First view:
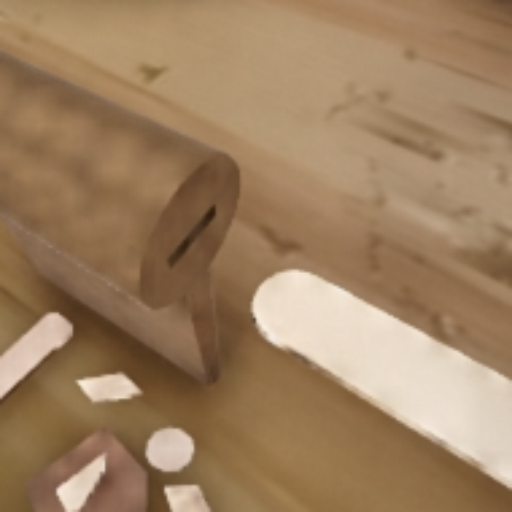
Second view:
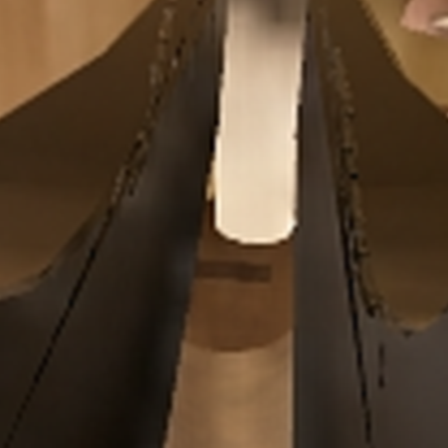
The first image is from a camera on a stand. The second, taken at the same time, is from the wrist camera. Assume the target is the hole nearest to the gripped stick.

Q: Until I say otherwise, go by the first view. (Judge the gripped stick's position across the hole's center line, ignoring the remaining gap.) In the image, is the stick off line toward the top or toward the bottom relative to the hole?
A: Toward the bottom
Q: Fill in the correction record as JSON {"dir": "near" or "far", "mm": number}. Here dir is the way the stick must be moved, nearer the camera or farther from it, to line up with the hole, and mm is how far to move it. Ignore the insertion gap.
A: {"dir": "far", "mm": 3}
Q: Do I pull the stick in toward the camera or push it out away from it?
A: Push it out away from the camera, 3 mm.
